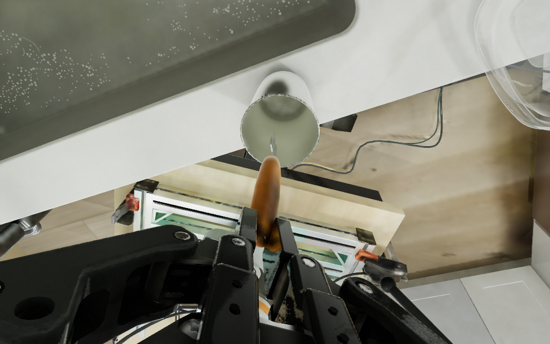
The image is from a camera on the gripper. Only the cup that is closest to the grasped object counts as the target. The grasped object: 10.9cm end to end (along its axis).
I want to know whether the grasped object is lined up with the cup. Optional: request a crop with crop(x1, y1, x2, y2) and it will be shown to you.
crop(200, 70, 360, 230)
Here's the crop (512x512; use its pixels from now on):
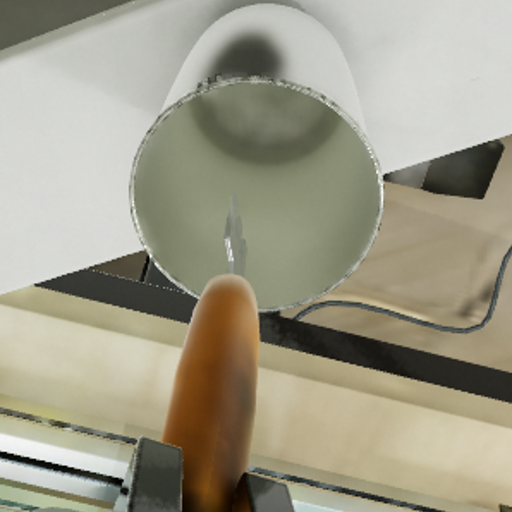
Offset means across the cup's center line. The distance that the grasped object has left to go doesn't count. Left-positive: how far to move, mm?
-3 mm
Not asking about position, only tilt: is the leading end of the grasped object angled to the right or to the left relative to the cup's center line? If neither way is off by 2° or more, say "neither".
neither
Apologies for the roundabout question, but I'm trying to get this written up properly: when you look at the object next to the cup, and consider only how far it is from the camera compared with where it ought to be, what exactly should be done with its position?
Move it farther from the camera
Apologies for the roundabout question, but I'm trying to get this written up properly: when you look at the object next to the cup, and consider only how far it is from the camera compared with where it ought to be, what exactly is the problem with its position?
It's too close to the camera
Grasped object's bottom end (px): (239, 221)
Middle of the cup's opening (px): (255, 203)
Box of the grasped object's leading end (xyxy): [231, 191, 247, 250]
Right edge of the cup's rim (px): (377, 216)
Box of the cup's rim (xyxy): [134, 84, 378, 307]
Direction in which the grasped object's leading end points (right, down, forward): [0.07, -0.51, 0.85]
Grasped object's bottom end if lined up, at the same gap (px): (252, 241)
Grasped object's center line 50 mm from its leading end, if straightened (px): (225, 332)
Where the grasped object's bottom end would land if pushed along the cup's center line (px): (244, 184)
